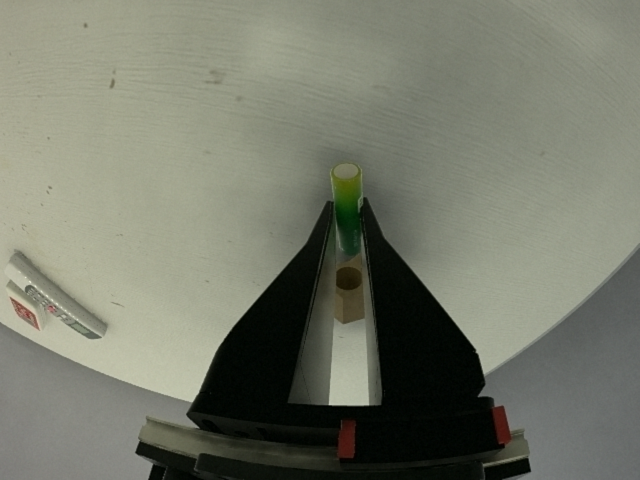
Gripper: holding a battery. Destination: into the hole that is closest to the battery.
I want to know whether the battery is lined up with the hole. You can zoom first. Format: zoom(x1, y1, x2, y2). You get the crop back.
zoom(250, 120, 440, 310)
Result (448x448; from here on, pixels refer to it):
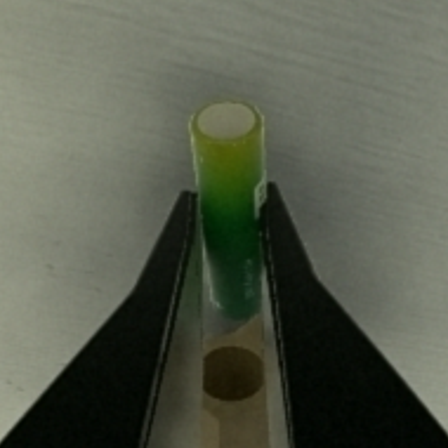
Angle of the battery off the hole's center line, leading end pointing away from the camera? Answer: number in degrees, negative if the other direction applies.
9
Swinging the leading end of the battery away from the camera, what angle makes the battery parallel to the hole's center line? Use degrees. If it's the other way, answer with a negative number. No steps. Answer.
-9
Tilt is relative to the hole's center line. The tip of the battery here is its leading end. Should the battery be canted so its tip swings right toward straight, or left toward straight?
Left
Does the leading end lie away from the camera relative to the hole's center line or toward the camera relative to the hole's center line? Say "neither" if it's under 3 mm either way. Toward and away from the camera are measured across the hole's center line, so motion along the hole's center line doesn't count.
neither
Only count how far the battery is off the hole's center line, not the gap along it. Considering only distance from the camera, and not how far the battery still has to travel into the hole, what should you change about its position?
Move it closer to the camera
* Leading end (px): [239, 302]
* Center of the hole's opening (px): [231, 372]
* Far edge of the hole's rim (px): [231, 346]
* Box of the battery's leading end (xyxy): [212, 280, 265, 324]
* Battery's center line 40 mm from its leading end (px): [228, 143]
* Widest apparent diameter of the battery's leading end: 53 px
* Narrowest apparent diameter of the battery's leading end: 43 px
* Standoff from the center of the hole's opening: 19.2 mm
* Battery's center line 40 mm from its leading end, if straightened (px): [240, 116]
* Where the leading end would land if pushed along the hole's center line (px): [238, 366]
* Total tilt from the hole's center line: 10°
